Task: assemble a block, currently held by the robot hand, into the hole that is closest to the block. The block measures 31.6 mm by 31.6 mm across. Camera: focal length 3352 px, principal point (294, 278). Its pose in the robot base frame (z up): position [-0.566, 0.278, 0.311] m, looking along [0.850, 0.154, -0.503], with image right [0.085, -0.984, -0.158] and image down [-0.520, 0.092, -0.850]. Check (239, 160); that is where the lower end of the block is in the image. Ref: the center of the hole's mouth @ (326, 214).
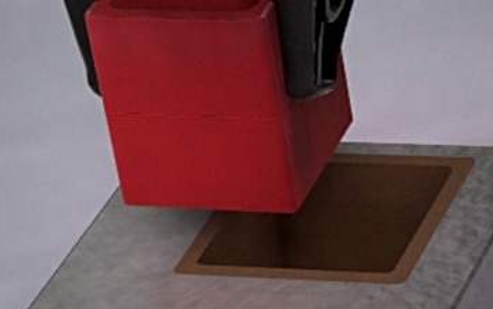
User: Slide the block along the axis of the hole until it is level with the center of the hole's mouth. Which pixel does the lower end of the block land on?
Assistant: (247, 201)
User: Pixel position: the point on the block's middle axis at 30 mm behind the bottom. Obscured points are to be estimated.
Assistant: (210, 5)
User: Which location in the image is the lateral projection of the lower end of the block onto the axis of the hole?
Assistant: (319, 174)
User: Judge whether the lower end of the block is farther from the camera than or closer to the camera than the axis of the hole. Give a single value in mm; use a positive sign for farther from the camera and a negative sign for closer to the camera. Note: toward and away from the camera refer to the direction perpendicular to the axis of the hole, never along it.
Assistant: +9.8
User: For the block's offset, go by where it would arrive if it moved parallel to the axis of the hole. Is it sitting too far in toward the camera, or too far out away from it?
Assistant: Too far out away from it
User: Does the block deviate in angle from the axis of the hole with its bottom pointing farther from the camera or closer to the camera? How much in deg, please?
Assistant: farther, 1.2 deg
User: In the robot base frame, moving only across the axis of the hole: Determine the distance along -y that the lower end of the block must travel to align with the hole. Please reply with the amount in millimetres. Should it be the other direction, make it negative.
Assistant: +14.4
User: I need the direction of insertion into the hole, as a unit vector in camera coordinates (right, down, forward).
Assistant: [0.16, 0.85, 0.50]
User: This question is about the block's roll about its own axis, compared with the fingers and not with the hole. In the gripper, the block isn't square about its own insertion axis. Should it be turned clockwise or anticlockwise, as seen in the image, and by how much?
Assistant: anticlockwise, 1.9°
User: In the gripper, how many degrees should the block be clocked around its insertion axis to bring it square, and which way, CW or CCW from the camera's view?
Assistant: 1.9° CCW
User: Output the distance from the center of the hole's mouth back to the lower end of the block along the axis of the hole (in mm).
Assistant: 8.0 mm
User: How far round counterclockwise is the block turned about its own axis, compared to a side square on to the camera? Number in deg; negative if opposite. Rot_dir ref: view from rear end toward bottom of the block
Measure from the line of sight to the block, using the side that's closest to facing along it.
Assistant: -25.3
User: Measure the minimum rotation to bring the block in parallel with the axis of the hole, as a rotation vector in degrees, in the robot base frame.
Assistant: [0, 1, 0]
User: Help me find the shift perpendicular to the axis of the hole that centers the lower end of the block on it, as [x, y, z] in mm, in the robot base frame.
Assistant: [-7.3, -14.4, 0.0]
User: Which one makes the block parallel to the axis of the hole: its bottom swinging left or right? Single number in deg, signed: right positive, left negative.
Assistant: +0.2
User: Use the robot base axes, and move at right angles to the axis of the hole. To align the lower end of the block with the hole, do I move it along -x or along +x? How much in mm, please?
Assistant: -x, 7.3 mm
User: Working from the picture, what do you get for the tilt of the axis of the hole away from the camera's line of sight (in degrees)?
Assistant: 60.7 deg
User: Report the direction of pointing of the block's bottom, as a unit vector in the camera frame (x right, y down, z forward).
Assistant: [0.15, 0.84, 0.52]
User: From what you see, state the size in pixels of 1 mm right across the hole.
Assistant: 5.9
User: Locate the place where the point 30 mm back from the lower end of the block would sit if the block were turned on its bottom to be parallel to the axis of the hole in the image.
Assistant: (209, 4)
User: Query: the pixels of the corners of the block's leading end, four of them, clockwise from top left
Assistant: (186, 111), (355, 117), (295, 213), (121, 205)
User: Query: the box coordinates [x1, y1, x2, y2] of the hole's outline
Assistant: [194, 159, 455, 273]
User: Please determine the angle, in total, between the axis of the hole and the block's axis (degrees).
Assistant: 1.2 deg
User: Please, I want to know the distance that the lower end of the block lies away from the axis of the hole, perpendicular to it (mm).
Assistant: 16.2 mm
